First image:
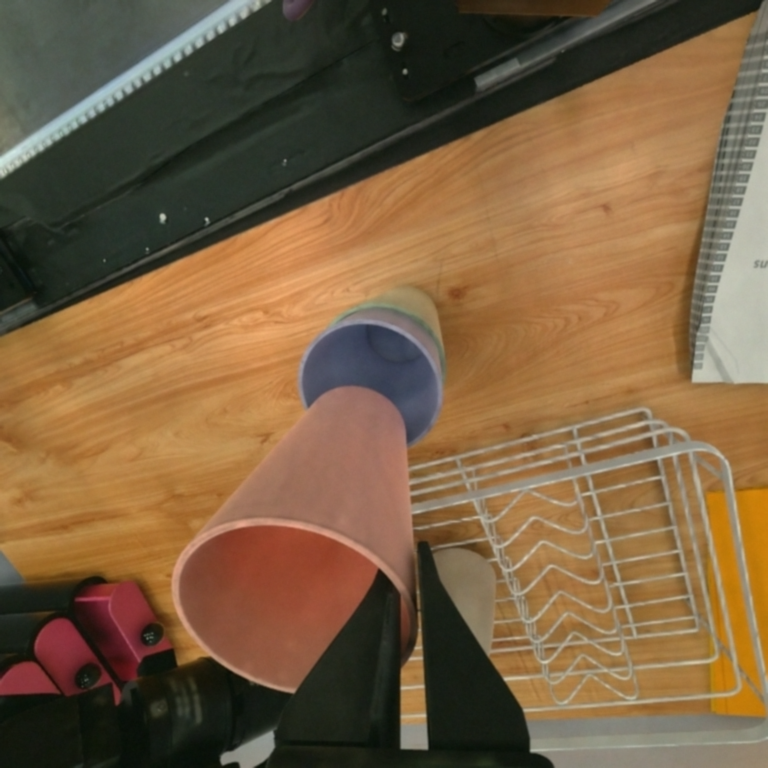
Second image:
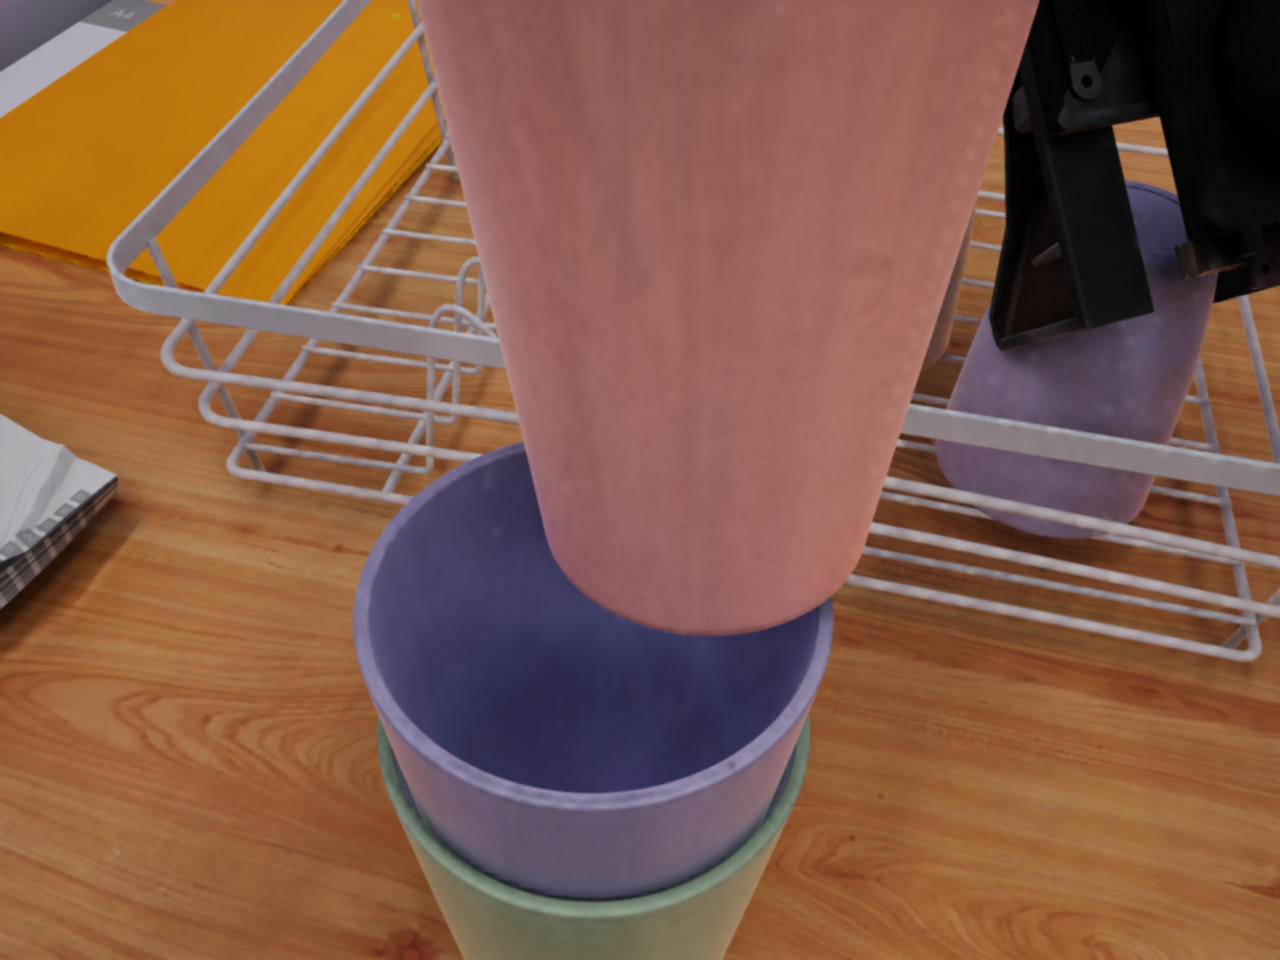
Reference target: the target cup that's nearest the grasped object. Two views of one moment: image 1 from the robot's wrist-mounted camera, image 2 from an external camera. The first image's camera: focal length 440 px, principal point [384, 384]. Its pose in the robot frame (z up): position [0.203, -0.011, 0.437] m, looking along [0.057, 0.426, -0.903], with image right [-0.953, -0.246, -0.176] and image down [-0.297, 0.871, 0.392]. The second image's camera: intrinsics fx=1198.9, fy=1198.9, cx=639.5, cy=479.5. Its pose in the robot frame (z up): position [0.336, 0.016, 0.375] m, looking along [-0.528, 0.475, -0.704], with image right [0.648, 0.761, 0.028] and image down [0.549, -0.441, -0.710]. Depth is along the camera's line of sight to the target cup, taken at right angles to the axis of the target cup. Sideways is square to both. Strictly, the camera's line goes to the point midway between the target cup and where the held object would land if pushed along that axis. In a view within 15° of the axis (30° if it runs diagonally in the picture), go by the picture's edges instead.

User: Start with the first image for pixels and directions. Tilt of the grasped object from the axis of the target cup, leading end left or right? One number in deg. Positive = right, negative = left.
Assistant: -4
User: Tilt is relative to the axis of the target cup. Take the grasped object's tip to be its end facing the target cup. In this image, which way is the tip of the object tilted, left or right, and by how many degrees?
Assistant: Left, 4 degrees
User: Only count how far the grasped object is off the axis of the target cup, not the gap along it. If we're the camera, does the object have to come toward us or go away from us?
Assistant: toward us
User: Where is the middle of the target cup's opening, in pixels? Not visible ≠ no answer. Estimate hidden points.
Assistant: [368, 391]
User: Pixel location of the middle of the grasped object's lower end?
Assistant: [355, 429]
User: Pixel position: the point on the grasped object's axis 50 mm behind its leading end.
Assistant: [339, 479]
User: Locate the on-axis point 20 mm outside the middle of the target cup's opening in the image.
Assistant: [360, 406]
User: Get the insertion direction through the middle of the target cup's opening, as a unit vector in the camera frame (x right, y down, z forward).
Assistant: [0.18, -0.39, 0.90]
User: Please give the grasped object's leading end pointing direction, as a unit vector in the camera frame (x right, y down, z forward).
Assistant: [0.11, -0.42, 0.90]
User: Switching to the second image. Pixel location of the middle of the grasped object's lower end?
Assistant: [704, 521]
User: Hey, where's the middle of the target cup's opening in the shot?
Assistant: [595, 593]
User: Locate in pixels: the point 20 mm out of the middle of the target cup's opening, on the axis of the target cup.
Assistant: [595, 518]
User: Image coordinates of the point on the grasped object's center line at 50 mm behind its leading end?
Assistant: [711, 300]
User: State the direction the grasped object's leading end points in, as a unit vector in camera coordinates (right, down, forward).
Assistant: [0.01, 0.75, 0.66]
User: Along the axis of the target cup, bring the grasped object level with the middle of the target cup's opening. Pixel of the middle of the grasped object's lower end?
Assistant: [703, 531]
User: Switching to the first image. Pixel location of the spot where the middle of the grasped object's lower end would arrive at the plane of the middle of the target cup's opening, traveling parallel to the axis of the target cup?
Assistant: [357, 427]
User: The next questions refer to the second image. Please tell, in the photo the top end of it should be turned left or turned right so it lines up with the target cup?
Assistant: right
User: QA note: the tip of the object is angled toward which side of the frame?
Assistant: Right
